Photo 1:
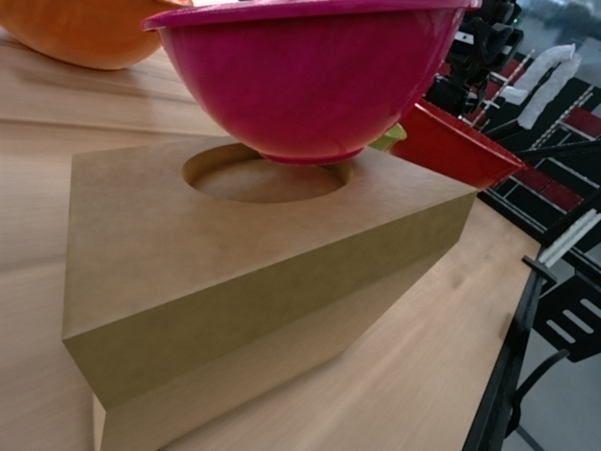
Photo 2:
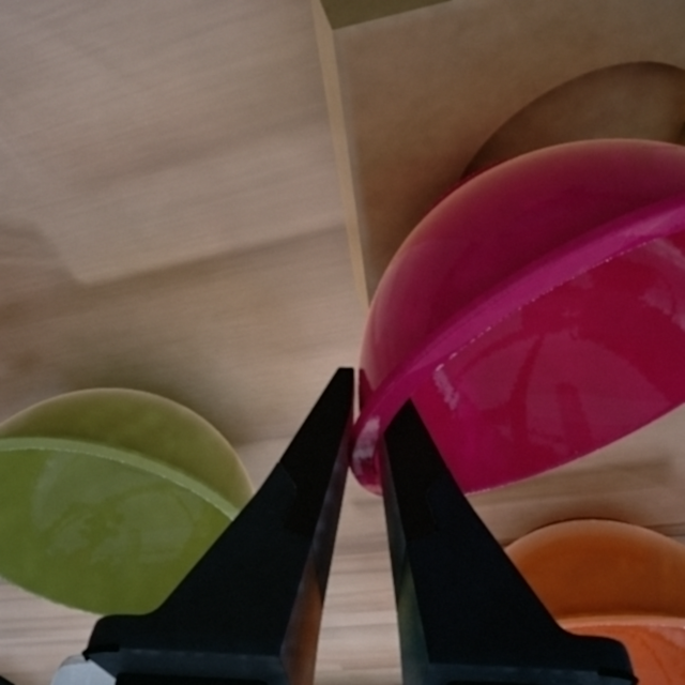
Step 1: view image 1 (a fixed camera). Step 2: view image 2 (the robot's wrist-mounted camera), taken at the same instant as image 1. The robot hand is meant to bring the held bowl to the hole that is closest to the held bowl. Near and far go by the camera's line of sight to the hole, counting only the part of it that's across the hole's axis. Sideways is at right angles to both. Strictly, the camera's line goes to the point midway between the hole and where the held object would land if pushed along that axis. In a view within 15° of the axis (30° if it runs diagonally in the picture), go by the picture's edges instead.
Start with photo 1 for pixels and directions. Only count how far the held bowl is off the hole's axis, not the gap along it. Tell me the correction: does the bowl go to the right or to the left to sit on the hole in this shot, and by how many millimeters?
To the left, 18.7 millimeters
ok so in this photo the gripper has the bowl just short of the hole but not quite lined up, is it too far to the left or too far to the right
too far to the right
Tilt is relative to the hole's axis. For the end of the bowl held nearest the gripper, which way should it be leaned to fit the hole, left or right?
right
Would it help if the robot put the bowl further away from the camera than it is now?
No
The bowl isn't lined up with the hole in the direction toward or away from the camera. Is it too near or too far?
Too far
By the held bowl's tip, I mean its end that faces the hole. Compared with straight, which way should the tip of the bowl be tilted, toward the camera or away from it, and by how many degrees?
Toward the camera, 2°
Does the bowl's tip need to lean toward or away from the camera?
It needs to lean toward the camera.
